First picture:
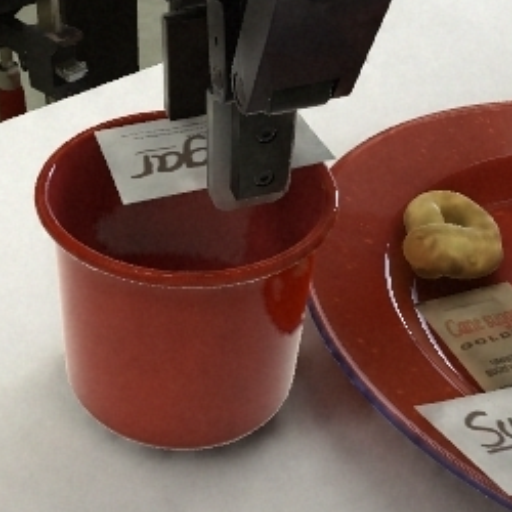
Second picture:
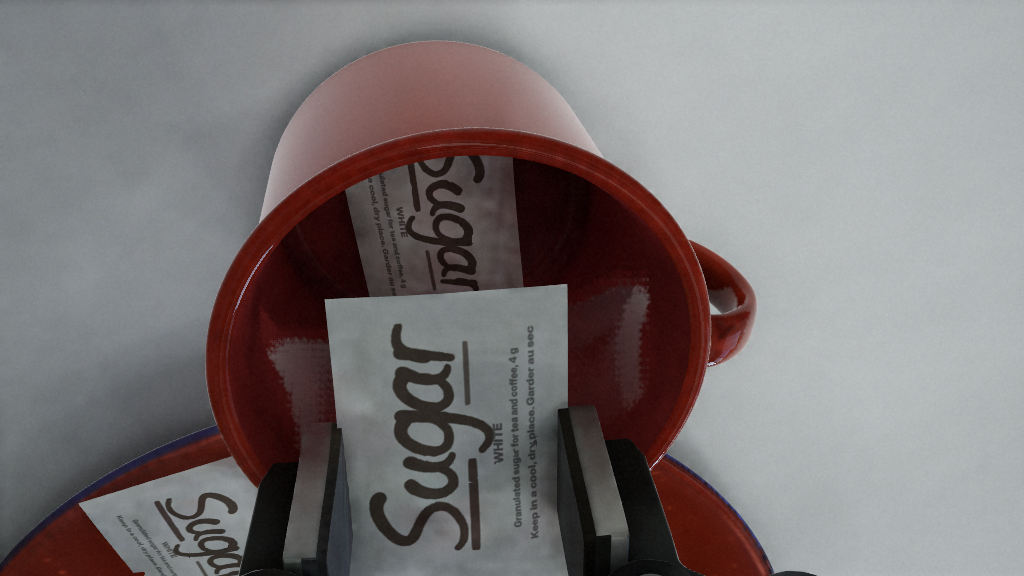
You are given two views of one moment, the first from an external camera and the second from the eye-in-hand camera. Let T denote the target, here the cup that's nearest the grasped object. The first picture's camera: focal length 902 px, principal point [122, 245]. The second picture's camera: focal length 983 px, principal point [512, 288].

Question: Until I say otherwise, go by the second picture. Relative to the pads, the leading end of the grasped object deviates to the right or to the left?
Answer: Left

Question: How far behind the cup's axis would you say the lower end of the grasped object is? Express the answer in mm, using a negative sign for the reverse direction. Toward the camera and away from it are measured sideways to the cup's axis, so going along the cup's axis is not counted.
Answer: 3.2

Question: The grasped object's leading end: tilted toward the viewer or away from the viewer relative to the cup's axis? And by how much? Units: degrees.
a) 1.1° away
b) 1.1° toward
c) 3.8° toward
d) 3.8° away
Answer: d
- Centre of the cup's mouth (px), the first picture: [185, 182]
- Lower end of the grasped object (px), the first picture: [202, 150]
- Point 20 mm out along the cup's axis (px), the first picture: [187, 124]
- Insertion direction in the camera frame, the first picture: [0.02, 0.79, 0.61]
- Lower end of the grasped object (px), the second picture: [458, 436]
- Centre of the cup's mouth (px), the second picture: [468, 375]
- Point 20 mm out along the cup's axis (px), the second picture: [482, 444]
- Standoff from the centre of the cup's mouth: 12.6 mm
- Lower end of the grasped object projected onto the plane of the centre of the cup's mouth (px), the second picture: [451, 393]
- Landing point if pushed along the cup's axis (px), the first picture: [200, 186]

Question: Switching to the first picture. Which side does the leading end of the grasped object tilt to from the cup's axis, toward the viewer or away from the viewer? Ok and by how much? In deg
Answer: Away, 0.9°

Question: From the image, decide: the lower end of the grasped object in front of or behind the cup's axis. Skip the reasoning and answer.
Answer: In front

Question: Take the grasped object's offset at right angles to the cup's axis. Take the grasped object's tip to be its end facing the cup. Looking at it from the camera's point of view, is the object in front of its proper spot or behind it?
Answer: front
